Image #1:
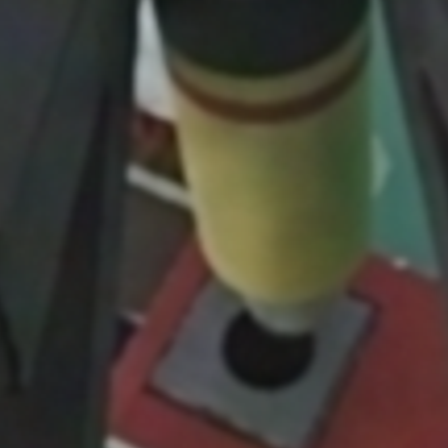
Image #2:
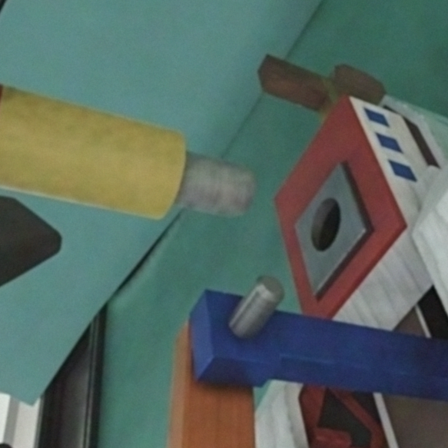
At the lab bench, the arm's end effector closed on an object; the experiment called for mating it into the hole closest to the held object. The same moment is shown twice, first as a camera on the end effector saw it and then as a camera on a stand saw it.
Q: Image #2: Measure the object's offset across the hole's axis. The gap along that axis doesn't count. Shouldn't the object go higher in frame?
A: No

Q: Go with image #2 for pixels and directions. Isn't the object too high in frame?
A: Yes

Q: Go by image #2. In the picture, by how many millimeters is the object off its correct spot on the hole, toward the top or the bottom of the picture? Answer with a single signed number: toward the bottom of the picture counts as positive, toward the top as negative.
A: -2.6 mm

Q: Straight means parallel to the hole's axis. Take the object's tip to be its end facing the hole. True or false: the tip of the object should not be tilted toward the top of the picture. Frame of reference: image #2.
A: True

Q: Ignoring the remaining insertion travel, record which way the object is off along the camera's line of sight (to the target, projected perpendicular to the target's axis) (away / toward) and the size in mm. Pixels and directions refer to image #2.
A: Away, 4.7 mm

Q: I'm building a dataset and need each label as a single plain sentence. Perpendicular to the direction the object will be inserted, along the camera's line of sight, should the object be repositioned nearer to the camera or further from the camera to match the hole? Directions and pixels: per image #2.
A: It should be repositioned nearer to the camera.
